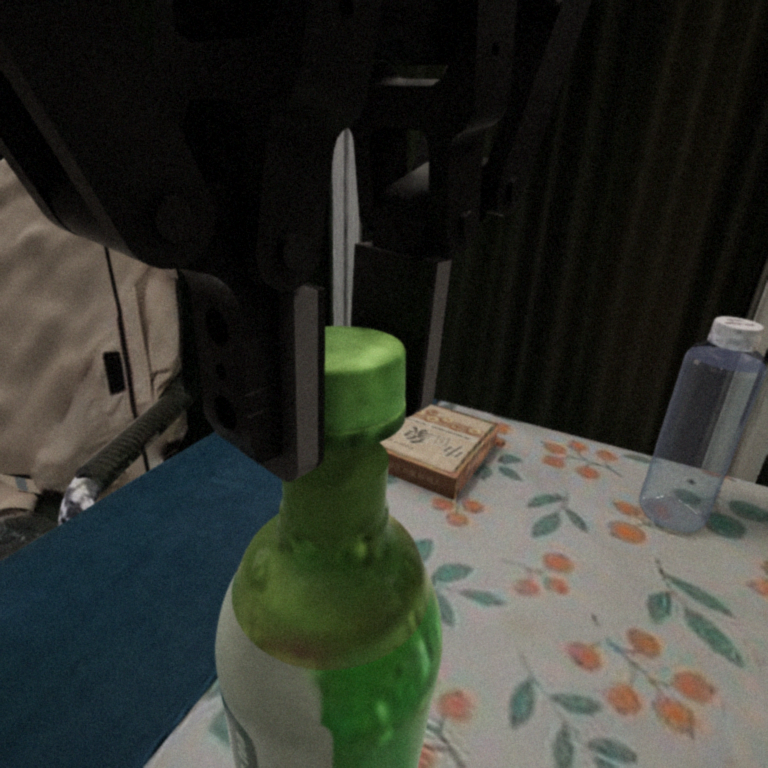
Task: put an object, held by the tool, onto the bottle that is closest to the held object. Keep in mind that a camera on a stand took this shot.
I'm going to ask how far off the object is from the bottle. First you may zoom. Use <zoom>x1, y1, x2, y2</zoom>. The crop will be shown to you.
<zoom>230, 270, 500, 540</zoom>
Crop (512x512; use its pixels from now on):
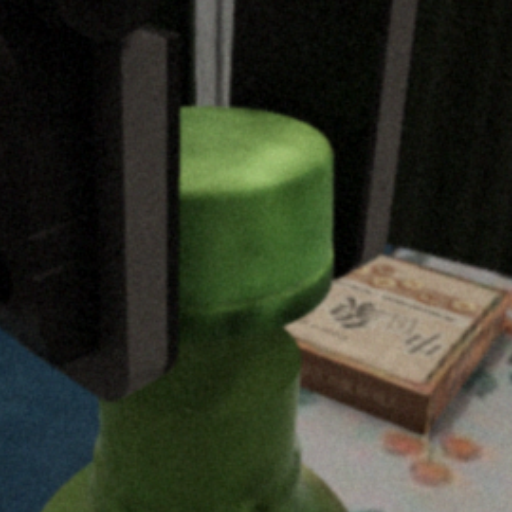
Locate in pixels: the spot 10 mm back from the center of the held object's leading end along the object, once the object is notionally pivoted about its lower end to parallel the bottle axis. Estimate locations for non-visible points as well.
(204, 200)
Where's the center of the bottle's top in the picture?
(200, 353)
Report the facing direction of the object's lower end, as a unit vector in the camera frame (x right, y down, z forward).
[-0.01, 0.92, 0.39]
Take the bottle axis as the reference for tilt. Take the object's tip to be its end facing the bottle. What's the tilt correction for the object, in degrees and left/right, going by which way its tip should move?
2° left
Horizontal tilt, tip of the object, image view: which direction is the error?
Right
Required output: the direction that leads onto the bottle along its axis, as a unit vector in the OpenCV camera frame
[-0.05, 0.90, 0.43]
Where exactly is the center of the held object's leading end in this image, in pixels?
(203, 277)
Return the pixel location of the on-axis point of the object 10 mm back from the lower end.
(201, 199)
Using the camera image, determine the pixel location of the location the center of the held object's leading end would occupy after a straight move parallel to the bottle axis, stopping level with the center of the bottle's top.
(202, 362)
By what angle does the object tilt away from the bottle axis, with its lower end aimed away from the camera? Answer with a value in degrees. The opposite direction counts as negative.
-3
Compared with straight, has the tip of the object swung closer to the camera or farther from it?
closer
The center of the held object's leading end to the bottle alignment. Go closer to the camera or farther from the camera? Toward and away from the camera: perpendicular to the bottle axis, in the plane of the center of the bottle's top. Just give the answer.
farther
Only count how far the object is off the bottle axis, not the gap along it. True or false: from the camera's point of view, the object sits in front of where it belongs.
True
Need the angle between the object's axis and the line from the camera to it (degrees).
63
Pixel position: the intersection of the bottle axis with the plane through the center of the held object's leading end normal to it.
(202, 269)
